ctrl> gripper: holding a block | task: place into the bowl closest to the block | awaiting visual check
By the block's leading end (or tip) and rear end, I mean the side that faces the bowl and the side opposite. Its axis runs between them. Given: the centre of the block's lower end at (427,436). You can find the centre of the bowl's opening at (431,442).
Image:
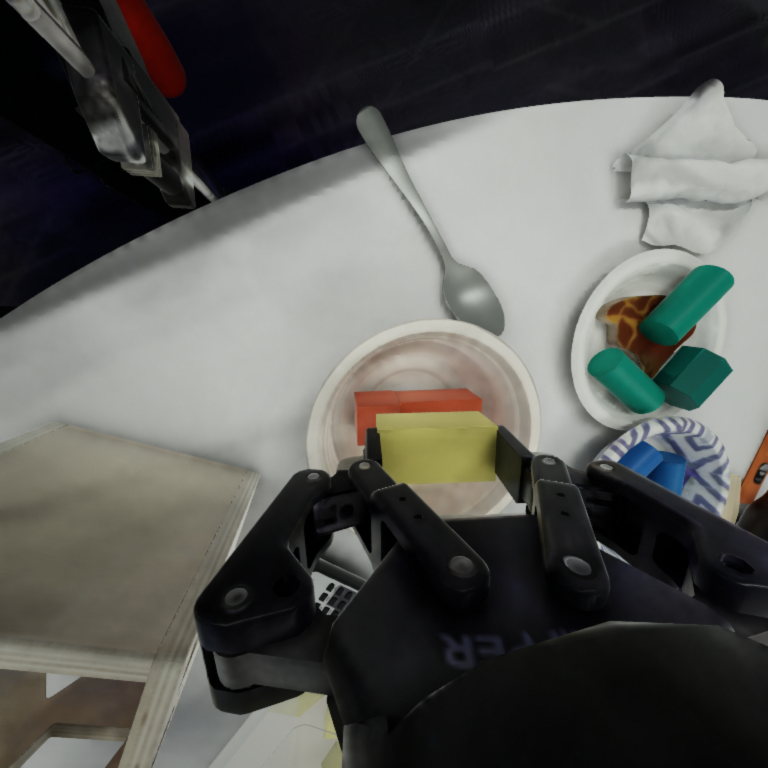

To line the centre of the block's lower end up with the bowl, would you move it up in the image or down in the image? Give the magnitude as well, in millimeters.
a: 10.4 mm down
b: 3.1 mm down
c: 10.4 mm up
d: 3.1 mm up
a
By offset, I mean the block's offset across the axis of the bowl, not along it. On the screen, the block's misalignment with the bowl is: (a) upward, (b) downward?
(a) upward
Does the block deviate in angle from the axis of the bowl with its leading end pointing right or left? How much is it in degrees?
right, 7°
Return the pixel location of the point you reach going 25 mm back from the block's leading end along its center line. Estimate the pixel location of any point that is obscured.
(436,453)
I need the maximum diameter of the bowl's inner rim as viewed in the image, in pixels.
220 px
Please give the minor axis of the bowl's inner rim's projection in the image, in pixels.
197 px
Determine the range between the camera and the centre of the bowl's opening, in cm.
21.0 cm
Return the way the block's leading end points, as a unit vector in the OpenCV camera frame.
[-0.05, -0.18, 0.98]
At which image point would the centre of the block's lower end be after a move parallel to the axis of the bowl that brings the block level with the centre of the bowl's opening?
(420,427)
